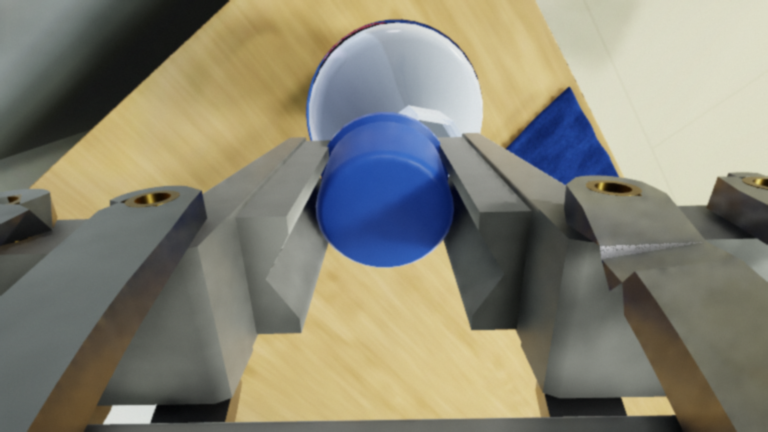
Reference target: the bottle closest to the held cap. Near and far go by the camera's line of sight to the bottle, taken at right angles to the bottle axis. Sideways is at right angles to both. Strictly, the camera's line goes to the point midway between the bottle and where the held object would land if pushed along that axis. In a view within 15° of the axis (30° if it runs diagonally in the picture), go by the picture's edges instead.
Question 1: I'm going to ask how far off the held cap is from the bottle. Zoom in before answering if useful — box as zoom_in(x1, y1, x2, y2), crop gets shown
zoom_in(160, 0, 510, 350)
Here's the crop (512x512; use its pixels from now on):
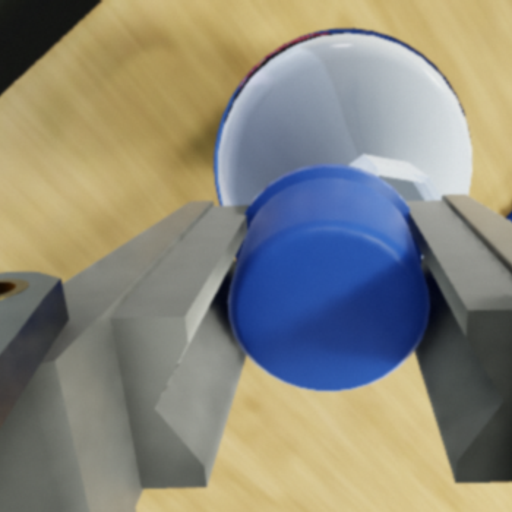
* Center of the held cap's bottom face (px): x=328, y=254
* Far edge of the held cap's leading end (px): x=368, y=323
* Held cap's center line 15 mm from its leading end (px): x=328, y=294
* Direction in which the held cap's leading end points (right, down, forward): [0.00, -0.52, 0.85]
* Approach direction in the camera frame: [-0.09, -0.40, 0.91]
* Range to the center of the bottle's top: 12.3 cm
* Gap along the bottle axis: 14.1 mm
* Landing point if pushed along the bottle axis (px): x=322, y=234
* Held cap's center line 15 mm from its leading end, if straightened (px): x=337, y=282
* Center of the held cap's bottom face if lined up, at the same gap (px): x=403, y=254
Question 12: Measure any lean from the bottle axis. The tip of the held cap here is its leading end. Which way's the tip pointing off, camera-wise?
Toward the camera.
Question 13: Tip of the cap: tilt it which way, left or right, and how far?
8° to the left
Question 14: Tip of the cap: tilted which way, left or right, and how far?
8° to the right
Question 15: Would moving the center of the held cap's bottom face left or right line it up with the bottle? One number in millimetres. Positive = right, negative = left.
12.3
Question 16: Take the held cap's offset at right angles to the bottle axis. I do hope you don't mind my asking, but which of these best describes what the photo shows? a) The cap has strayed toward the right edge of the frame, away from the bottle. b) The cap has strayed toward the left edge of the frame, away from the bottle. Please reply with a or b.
b
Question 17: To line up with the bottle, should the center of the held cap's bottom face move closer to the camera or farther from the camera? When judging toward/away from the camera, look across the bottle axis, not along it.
Farther
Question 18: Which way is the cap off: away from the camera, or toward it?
toward
